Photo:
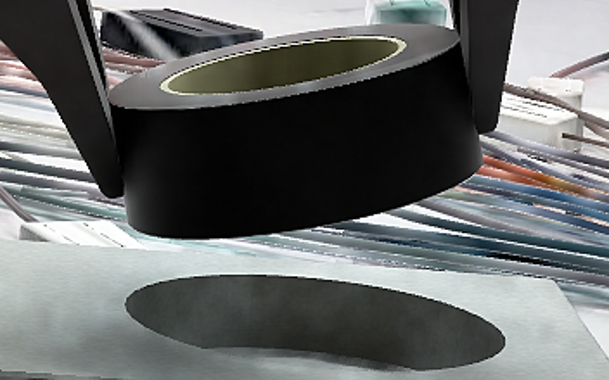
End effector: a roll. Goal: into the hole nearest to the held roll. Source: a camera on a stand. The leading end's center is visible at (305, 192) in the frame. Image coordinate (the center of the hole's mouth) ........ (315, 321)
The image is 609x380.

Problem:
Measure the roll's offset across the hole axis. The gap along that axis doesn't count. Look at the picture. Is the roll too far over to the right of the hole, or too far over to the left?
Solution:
left
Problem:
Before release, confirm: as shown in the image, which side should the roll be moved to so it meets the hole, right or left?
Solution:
Right
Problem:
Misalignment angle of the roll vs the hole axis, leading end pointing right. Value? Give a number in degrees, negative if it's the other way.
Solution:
15
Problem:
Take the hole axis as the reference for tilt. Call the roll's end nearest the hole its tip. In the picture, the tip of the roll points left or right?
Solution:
right
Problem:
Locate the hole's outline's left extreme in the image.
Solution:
(124, 301)
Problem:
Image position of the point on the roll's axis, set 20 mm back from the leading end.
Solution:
(284, 70)
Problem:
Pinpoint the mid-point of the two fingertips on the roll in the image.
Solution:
(297, 145)
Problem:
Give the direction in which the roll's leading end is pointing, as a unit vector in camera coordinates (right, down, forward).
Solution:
[0.17, 0.97, 0.14]
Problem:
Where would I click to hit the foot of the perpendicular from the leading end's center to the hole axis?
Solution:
(327, 195)
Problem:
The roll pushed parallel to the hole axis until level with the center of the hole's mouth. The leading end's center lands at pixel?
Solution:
(292, 318)
